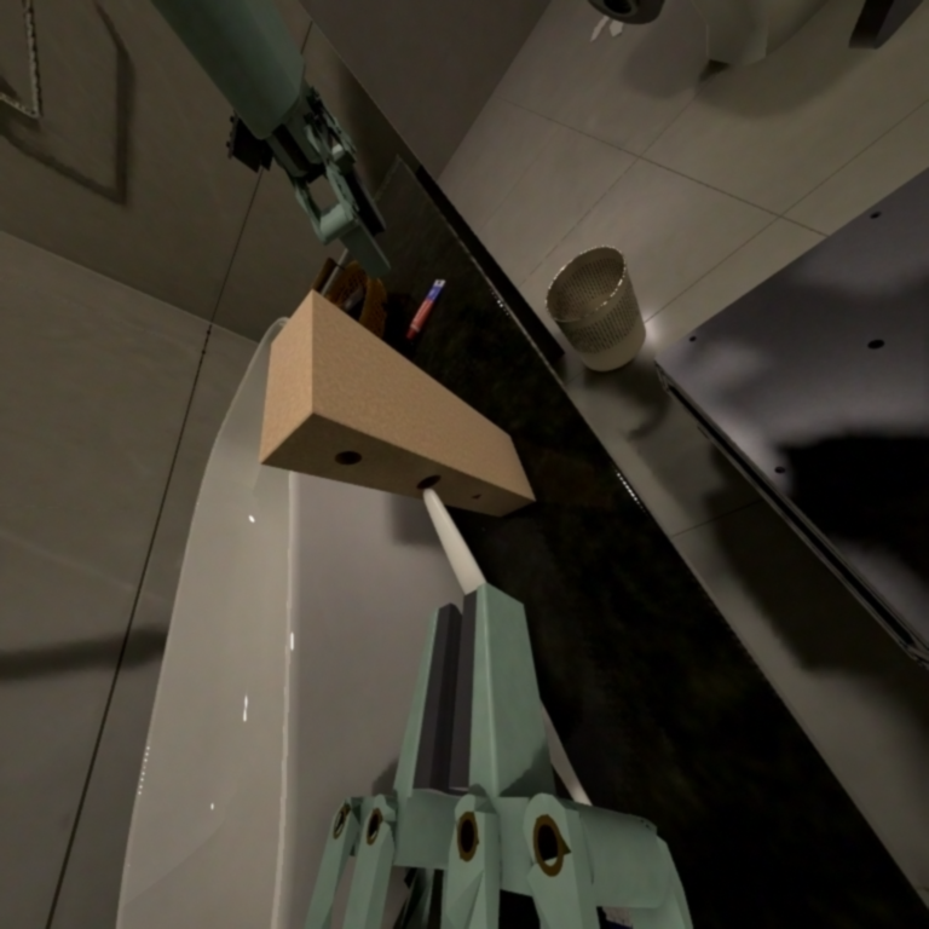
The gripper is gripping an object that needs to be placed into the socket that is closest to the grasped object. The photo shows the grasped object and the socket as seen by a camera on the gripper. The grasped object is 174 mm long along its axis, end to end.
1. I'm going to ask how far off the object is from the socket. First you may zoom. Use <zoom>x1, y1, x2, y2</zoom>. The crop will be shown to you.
<zoom>330, 440, 490, 600</zoom>
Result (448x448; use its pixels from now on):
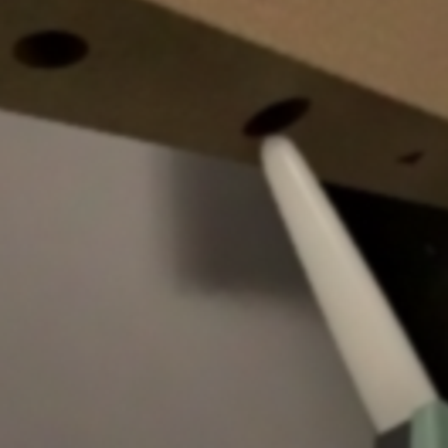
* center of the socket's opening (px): [276, 118]
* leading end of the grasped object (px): [269, 137]
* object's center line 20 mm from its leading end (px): [323, 246]
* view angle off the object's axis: 79°
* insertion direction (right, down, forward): [-0.25, -0.85, 0.46]
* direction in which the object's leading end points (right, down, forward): [-0.46, -0.86, 0.21]
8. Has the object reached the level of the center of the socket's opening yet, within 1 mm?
yes
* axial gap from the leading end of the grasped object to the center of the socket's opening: 1.0 mm
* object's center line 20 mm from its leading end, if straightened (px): [293, 252]
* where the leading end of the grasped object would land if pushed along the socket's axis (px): [268, 131]
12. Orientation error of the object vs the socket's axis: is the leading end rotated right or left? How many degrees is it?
14° left
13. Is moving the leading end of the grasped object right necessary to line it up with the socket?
yes
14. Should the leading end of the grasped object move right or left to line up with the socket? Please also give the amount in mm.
1.7 mm right
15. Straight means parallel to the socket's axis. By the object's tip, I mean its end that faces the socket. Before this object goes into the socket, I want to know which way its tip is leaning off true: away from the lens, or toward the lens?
Toward the lens
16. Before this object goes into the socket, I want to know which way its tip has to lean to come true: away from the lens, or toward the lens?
Away from the lens
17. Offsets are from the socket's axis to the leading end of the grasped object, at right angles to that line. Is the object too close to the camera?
No.
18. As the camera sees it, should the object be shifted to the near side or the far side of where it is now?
the near side
